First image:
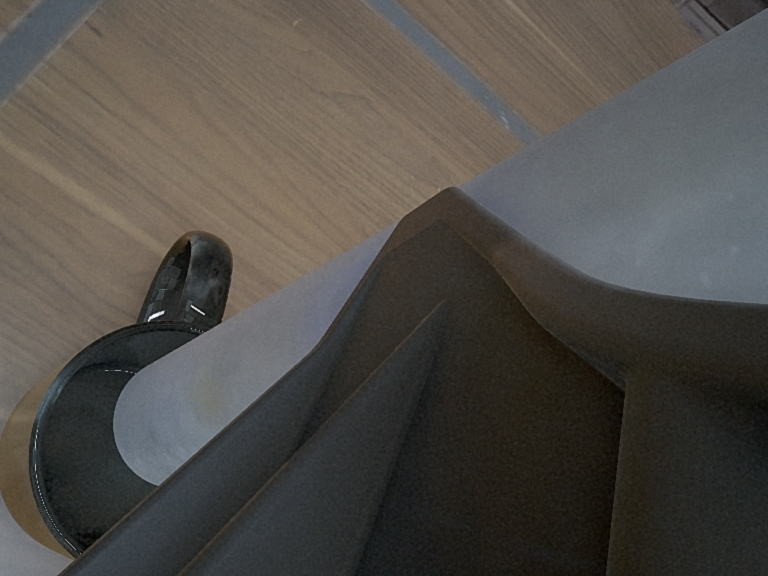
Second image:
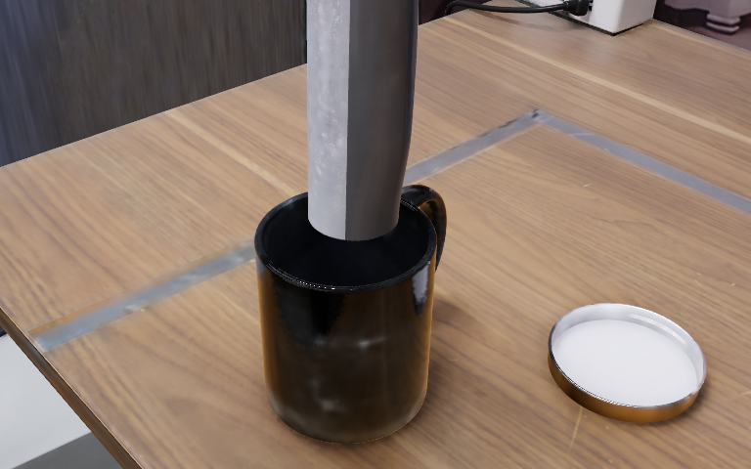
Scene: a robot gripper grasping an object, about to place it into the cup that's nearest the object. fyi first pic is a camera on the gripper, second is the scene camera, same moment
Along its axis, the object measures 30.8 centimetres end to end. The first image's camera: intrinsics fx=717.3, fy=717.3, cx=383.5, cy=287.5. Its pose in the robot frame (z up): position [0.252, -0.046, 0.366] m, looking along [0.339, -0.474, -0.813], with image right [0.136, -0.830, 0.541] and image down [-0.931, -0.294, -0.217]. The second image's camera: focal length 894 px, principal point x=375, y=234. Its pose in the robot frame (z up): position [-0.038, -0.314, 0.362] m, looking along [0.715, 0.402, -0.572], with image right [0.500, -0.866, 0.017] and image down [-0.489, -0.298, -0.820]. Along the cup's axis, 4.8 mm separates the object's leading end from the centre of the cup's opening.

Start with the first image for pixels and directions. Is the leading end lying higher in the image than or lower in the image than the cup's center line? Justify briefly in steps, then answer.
Leading end at x=179, y=421, cup at x=171, y=446
Gap along the axis ≈ 4.8 mm
Pushed straight in, it lands at x=175, y=422
Its miss has a component of 22.5 px toward the top of the picture
Scale that way ≈ 2.83 px/mm
Offset = 22.5 / 2.83 = 8.0 mm
Answer: higher

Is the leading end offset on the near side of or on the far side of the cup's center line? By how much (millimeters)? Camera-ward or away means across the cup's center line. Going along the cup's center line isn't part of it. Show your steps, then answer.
The first image: leading end at x=179, y=421, cup at x=171, y=446
The second image: leading end at x=353, y=217, cup at x=345, y=233
Let g be the gap along the axis, d the offset away from the first image's camera, and s the offset downward in the first image
s ≈ -7.9 mm
In the first image it looks 3.2 mm out along the axis: 0.29 g + 0.96 d + 0.05 s = 3.2
In the second image it looks 8.1 mm out along the axis: 0.82 g - 0.11 d - 0.56 s = 8.1
Solving: g = 4.8 mm, d = 2.3 mm
Answer: 2.3 mm to the far side

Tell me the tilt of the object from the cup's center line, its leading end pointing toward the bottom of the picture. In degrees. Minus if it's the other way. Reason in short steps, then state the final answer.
Leading end at x=179, y=421
50 mm back along its center line: x=233, y=405
If it were straight, that would be at x=231, y=410
The difference has a component of 5.3 px toward the top of the picture
At about 3.39 px/mm, that's 5.3 / 3.39 = 1.6 mm
Its back end leans asin(1.6 / 50) = 2° that way, so its leading end points toward the bottom of the picture
Answer: 2

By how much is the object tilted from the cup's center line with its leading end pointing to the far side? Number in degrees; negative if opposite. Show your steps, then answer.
If it were straight, the object would be seen about 18° from end-on
It's seen about 19° from end-on
Its back end leans 19 - 18 = 1° to the far side, so its leading end points to the near side
Answer: -1
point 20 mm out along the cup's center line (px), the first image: x=189, y=443
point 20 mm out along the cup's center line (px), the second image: x=345, y=200
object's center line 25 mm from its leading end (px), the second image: x=354, y=174
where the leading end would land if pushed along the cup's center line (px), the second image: x=353, y=225
